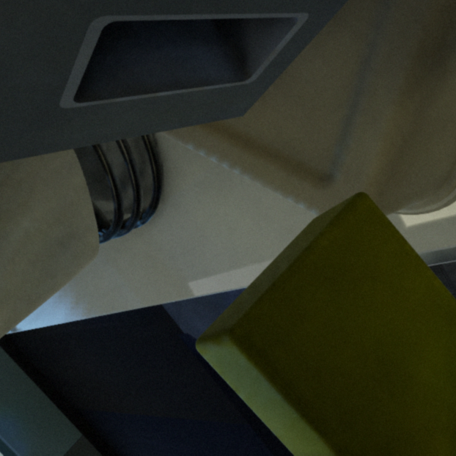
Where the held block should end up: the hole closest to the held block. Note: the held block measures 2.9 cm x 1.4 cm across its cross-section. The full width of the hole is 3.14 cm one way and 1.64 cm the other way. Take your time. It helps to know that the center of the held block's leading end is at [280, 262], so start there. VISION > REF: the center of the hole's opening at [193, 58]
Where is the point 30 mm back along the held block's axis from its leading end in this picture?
[418, 420]
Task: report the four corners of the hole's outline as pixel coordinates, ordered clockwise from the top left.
[105, 21], [301, 17], [248, 80], [71, 104]
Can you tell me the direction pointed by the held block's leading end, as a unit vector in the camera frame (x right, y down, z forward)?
[-0.65, -0.75, -0.10]
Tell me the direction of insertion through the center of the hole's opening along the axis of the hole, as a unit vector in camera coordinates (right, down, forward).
[-0.46, -0.88, 0.11]
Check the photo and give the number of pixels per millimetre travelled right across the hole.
7.1
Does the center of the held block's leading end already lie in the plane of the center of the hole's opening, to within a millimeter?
No
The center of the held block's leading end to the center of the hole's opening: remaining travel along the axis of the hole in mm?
31.3 mm
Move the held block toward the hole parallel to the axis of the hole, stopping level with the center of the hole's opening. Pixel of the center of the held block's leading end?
[178, 66]
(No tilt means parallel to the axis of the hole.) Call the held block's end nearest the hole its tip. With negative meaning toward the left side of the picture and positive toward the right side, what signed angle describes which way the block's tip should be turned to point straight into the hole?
+14°
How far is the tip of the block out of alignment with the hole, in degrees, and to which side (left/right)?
14 degrees, left
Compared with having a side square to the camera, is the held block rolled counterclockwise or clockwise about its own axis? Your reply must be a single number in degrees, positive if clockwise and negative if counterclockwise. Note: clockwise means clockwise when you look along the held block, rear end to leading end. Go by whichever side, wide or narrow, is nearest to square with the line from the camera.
30
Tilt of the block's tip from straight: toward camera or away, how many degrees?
Toward, 11°
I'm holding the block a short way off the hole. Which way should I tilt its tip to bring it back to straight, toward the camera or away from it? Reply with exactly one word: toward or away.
away
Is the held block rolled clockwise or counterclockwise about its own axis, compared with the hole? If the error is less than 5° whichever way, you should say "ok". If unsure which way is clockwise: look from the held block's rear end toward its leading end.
Counterclockwise
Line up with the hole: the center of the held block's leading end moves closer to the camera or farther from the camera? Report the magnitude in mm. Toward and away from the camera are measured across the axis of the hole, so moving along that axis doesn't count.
Closer, 0.2 mm
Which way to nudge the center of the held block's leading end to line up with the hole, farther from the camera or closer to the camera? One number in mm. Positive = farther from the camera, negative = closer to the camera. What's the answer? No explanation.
-0.2
